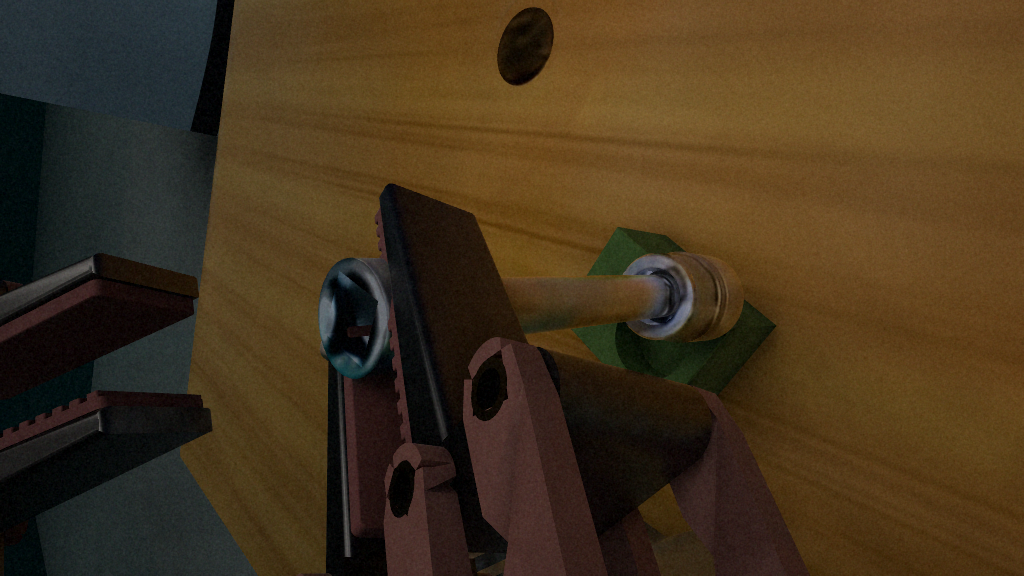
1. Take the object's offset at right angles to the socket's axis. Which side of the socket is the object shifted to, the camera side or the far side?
The camera side, 24.9 mm.
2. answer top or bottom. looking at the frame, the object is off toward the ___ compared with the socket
top
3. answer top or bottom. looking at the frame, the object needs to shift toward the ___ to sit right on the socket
bottom
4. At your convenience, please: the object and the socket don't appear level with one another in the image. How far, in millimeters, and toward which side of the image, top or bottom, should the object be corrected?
Toward the bottom, 15.3 mm
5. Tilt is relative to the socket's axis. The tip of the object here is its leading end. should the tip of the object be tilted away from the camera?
no
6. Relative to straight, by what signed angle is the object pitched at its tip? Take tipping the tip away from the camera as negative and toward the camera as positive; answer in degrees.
-3°
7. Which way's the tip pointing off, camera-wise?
Away from the camera.
